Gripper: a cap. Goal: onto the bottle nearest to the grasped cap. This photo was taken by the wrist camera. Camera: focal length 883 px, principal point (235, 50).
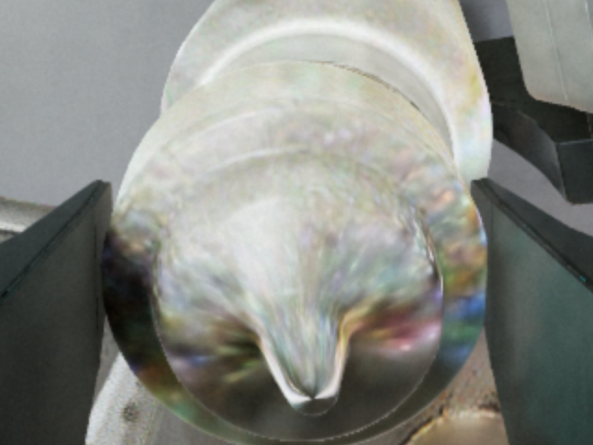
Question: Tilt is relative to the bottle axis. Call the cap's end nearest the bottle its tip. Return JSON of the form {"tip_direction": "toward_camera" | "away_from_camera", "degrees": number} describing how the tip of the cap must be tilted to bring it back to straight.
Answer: {"tip_direction": "toward_camera", "degrees": 4}
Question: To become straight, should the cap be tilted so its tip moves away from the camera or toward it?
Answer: It should be tilted so its tip moves toward the camera.
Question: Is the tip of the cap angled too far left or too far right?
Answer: Too far left
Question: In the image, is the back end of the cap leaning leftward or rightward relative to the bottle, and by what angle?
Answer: Rightward, 7°
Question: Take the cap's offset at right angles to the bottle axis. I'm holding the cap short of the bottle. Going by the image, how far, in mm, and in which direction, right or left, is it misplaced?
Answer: 2.3 mm, left
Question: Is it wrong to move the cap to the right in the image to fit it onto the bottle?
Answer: No
